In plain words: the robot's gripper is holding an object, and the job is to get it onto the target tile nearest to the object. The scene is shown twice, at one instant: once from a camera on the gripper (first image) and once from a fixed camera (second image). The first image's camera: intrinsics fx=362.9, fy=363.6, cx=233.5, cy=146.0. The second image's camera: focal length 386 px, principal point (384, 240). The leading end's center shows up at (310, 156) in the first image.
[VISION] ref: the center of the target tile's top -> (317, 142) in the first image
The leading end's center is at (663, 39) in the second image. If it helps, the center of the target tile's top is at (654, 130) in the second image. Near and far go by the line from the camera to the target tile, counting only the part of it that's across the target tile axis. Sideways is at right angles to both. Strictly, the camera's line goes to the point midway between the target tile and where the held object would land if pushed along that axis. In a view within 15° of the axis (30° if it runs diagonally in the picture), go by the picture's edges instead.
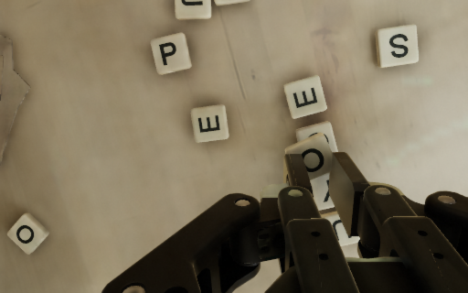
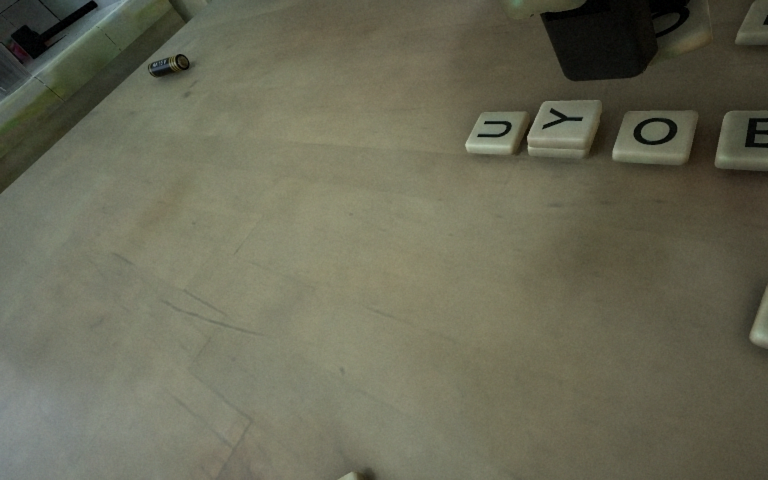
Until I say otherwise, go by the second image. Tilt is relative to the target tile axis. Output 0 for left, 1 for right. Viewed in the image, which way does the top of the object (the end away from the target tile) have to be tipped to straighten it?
1

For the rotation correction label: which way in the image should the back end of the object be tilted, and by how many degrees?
Right, 16.0°

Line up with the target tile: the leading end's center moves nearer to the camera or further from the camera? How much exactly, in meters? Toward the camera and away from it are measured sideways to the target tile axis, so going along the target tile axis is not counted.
0.006 m nearer

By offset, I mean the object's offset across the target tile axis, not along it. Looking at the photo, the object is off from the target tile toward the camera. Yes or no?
No

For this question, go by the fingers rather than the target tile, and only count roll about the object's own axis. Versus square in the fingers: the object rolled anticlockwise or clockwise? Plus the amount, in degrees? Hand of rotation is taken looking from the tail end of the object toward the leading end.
25.0° anticlockwise

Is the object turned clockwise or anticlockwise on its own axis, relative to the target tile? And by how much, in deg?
9.7° anticlockwise

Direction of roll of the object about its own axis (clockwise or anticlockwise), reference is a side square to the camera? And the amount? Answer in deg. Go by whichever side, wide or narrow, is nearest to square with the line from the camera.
5.8° clockwise

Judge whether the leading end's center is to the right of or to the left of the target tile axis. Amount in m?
0.001 m left

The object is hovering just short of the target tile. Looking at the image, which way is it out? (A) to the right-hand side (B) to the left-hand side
B

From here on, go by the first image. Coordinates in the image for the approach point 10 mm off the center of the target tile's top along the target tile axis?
(319, 145)

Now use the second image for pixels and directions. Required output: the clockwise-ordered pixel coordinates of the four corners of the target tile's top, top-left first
(625, 109), (700, 108), (689, 155), (611, 152)

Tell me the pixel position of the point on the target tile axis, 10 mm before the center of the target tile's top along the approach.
(658, 103)

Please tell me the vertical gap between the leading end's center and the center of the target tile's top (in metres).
0.025

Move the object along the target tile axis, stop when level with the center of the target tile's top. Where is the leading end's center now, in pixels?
(652, 116)

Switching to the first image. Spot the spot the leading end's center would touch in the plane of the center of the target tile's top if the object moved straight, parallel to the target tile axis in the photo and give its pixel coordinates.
(306, 148)
